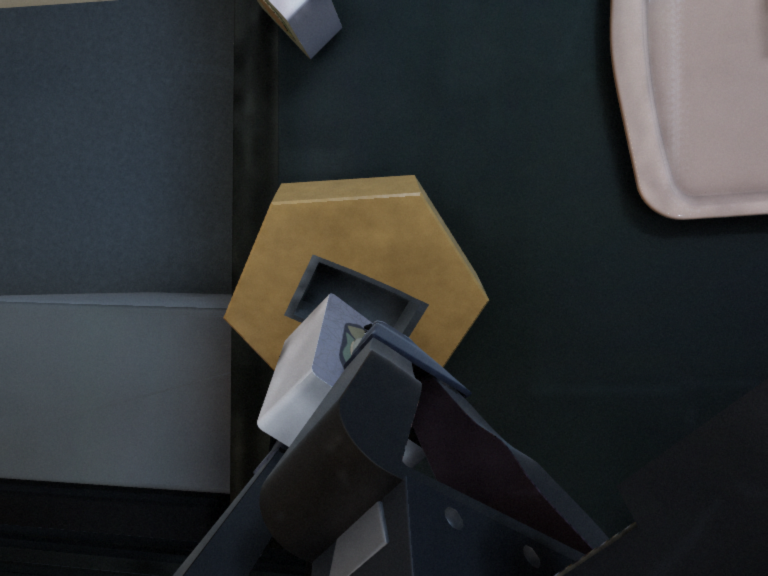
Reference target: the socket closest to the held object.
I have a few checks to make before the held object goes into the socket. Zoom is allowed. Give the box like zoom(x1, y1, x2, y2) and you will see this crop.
zoom(200, 190, 440, 430)
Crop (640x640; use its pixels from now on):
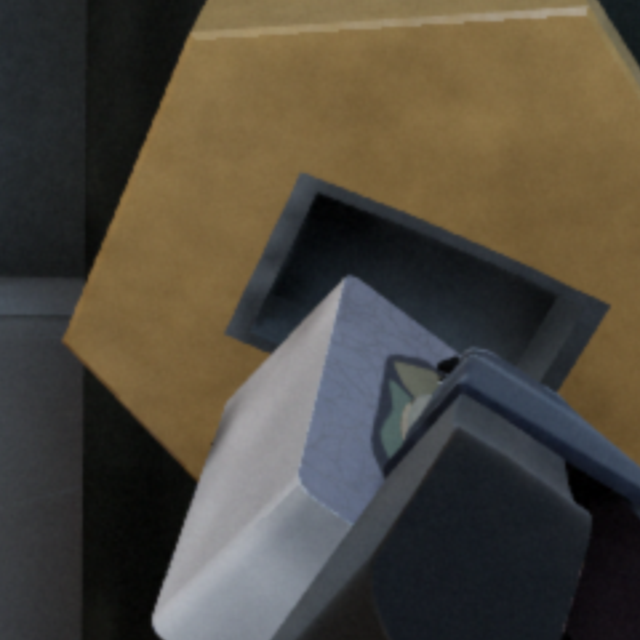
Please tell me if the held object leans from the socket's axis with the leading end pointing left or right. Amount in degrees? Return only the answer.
Right, 3°
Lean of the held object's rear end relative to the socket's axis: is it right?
No
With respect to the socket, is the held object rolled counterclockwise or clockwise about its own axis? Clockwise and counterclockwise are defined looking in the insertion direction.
Clockwise
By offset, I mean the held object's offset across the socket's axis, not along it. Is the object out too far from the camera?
No
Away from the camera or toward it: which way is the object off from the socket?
toward
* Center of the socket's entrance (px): (417, 319)
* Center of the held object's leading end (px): (417, 427)
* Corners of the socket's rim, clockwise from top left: (319, 189), (587, 304), (506, 437), (247, 335)
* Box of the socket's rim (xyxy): [247, 189, 587, 437]
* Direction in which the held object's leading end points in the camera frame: [0.02, -0.47, 0.88]
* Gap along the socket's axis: 27.8 mm
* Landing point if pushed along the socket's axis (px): (419, 305)
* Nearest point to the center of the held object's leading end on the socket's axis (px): (415, 443)
